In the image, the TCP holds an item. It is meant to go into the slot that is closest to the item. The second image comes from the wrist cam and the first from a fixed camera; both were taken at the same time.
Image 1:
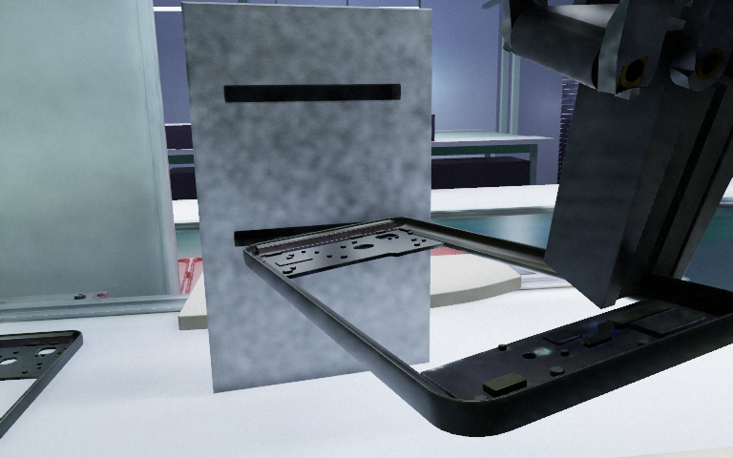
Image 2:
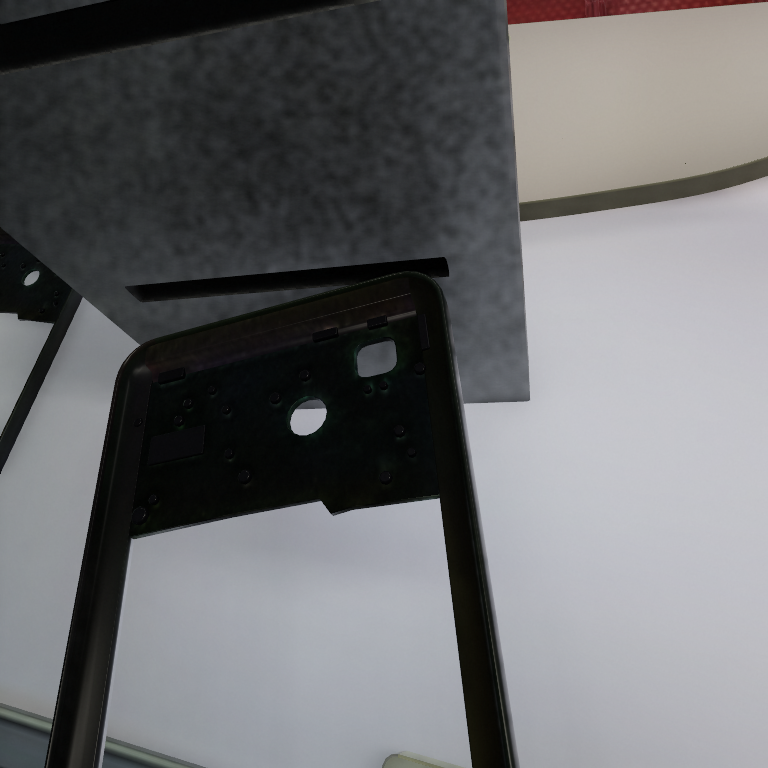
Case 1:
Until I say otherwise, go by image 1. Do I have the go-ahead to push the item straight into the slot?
No. Tilt the item's tail end 9° left and 4° toward the bottom of the picture, pivoting on its leading end. Roll it 5° clockwise, as seen from its tail end. Then guide it straight in.
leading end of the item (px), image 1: [325, 236]
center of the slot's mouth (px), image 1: [321, 232]
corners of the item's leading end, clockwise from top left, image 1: [248, 244], [391, 216], [393, 229], [251, 258]
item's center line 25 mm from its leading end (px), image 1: [345, 244]
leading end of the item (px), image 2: [274, 313]
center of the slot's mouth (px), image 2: [279, 281]
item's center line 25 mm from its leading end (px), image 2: [272, 407]
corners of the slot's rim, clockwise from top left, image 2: [123, 286], [445, 256], [450, 276], [140, 302]
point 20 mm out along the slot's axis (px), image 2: [267, 355]
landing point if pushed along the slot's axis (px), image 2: [280, 281]
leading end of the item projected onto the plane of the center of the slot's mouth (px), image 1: [321, 232]
